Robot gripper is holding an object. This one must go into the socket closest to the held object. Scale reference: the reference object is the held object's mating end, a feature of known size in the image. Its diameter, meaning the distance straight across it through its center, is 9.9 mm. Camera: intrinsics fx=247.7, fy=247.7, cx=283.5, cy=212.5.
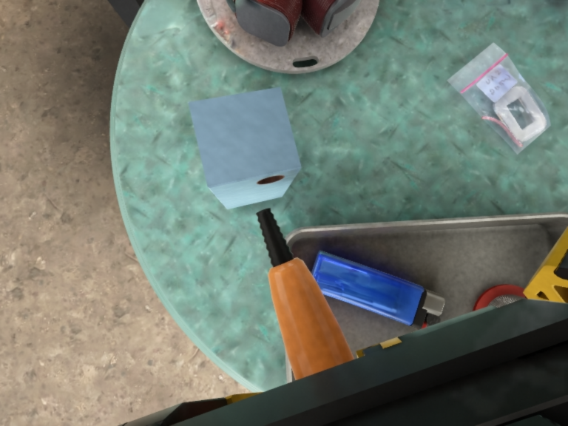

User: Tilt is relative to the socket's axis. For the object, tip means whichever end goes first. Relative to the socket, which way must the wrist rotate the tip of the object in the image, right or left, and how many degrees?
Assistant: Right, 8 degrees

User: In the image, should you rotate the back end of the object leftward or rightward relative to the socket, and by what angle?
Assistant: Leftward, 8°

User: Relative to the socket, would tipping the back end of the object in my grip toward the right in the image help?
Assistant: No

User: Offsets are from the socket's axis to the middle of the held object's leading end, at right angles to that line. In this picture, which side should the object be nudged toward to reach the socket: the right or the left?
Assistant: It should be nudged toward the right.

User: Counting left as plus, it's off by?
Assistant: 6.3 mm

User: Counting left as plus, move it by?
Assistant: -6.3 mm

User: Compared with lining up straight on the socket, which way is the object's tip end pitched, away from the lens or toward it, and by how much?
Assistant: Away from the lens, 5°

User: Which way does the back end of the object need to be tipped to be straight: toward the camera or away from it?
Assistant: The back end needs to be tipped away from the camera.

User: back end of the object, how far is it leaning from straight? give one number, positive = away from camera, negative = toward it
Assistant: -5°
